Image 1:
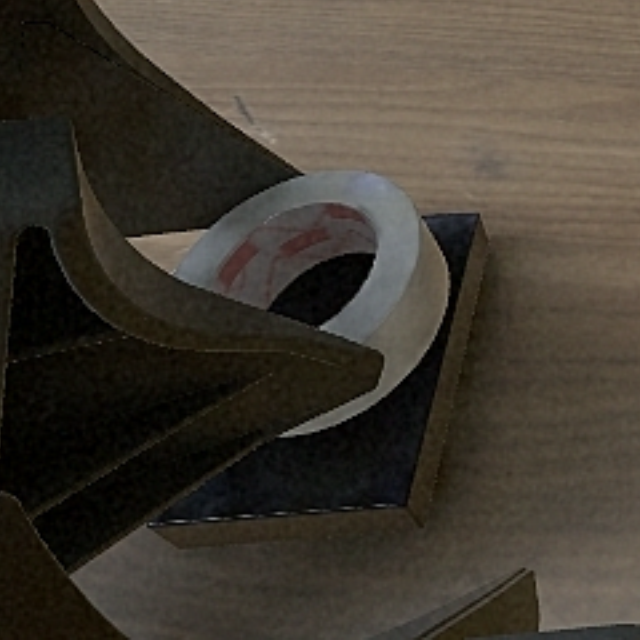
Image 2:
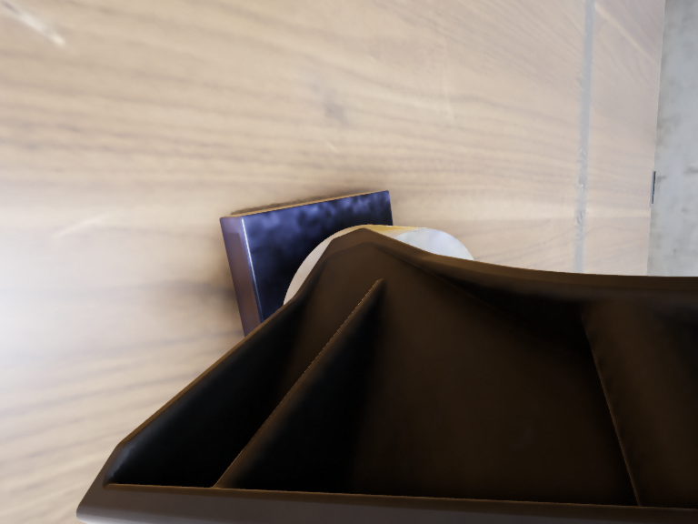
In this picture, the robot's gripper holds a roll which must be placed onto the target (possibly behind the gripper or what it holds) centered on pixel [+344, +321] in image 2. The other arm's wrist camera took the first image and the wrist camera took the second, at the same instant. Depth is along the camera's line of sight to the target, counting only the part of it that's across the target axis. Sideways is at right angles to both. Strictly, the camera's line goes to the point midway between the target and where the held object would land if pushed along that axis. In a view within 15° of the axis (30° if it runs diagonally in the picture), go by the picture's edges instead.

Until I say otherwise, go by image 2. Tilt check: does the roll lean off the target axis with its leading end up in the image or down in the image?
Up

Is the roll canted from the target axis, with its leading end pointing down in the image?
No
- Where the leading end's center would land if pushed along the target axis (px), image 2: [345, 312]
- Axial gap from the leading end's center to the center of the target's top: 10 mm
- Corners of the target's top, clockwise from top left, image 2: [239, 215], [390, 189], [414, 392], [291, 475]
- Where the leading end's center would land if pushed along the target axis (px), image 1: [345, 333]
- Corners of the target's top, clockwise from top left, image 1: [285, 219], [480, 210], [406, 508], [141, 529]
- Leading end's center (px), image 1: [333, 316]
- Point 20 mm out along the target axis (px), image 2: [380, 333]
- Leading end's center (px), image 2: [363, 317]
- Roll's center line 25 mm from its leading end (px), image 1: [298, 274]
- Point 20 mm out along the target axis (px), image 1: [314, 311]
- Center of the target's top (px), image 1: [337, 344]

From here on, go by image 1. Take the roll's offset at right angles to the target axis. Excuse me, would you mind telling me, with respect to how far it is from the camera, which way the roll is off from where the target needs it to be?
Too far from the camera
